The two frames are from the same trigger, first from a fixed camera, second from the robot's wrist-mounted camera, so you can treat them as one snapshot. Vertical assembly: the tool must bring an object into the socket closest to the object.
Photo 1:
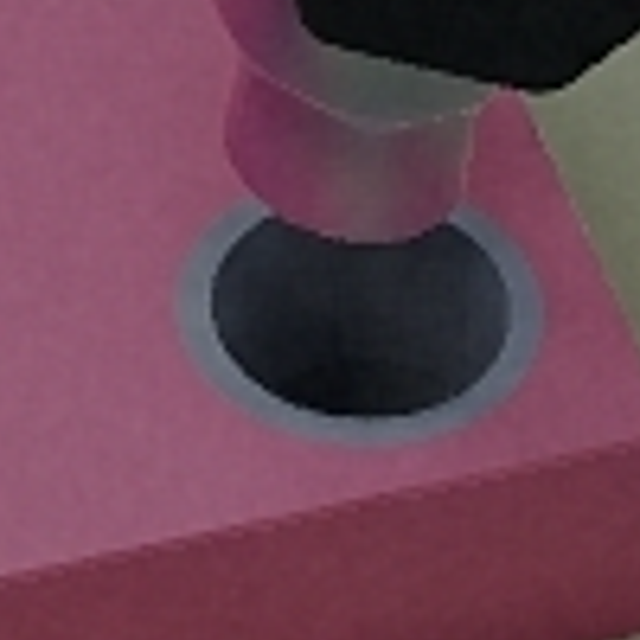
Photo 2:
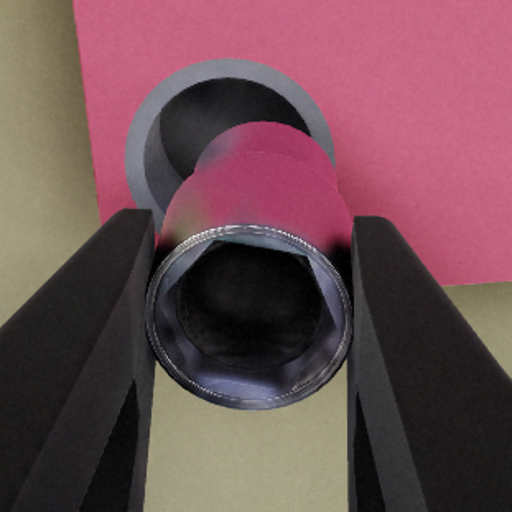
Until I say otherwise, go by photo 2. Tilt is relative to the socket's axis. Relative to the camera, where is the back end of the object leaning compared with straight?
Away from the camera
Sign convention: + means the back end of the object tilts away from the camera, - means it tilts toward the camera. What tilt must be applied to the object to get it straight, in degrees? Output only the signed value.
-8.9
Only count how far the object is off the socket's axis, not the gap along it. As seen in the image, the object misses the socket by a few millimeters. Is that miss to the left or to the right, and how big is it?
To the right, 4 mm
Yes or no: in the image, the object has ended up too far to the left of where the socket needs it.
No
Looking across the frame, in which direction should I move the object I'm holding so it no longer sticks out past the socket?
To the left.
